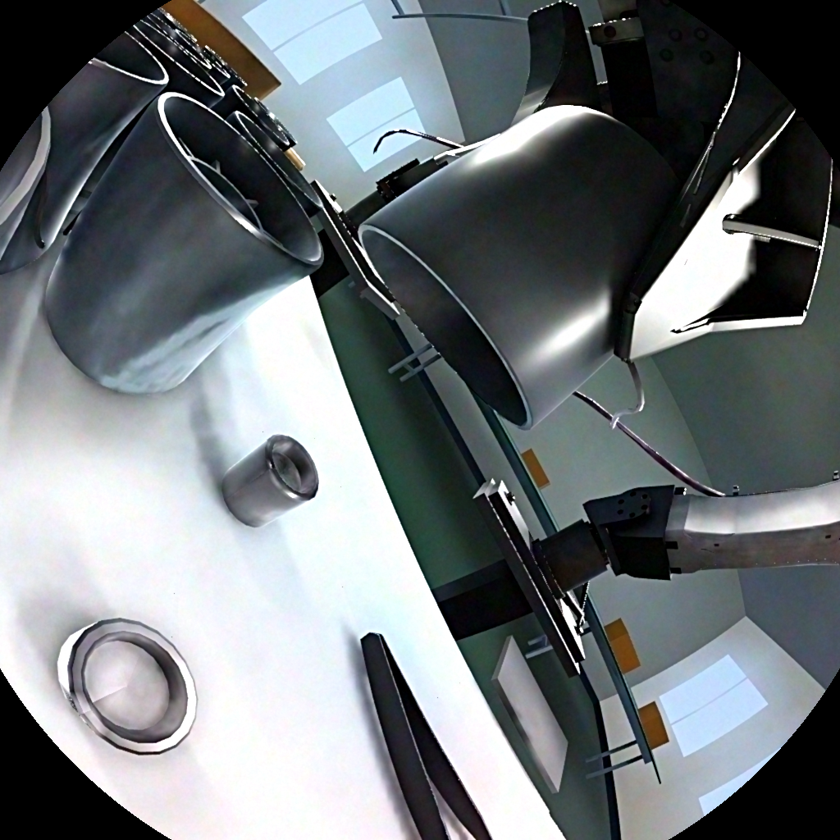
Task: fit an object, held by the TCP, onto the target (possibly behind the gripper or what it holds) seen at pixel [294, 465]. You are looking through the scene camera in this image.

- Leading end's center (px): (440, 331)
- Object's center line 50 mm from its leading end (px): (594, 214)
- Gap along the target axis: 0.045 m
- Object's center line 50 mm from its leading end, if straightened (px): (631, 223)
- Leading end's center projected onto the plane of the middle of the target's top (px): (281, 438)

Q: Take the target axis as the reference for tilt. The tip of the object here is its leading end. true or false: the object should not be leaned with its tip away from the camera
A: false

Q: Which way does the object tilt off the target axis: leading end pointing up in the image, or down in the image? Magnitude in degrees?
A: Down, 8°

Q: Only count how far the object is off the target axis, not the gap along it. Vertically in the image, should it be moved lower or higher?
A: Lower
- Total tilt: 14°
